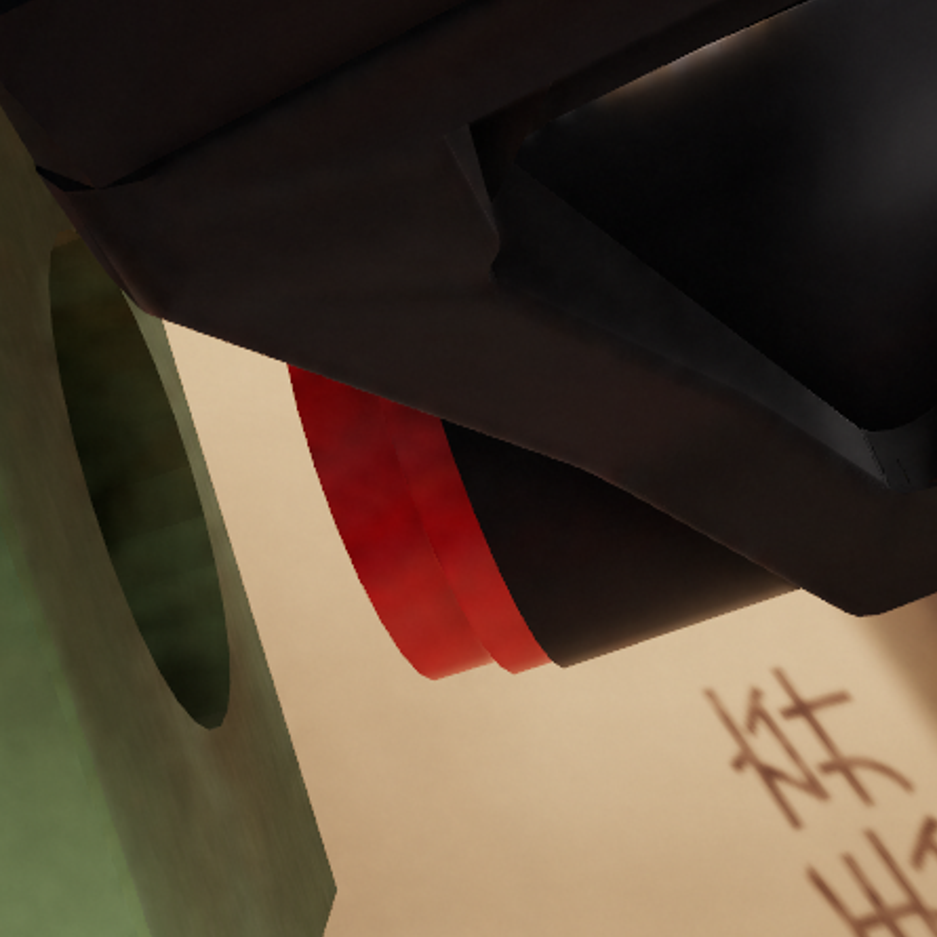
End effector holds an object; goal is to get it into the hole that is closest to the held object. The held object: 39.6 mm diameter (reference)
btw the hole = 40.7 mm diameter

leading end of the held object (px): (368, 473)
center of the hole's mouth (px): (147, 483)
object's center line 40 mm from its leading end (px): (880, 275)
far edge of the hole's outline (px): (192, 472)
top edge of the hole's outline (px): (71, 229)
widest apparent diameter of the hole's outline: 520 px
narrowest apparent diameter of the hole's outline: 106 px
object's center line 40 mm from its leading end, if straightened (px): (886, 312)
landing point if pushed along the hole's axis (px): (173, 533)
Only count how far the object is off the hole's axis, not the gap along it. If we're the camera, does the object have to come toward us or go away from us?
toward us
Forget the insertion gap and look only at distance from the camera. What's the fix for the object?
Move it toward the camera.
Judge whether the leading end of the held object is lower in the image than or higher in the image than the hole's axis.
lower
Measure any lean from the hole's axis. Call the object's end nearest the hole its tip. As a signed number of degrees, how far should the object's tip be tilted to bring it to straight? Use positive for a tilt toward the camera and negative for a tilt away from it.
+5.5°
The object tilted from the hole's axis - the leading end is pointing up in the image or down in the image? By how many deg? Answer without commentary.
down, 3.9°
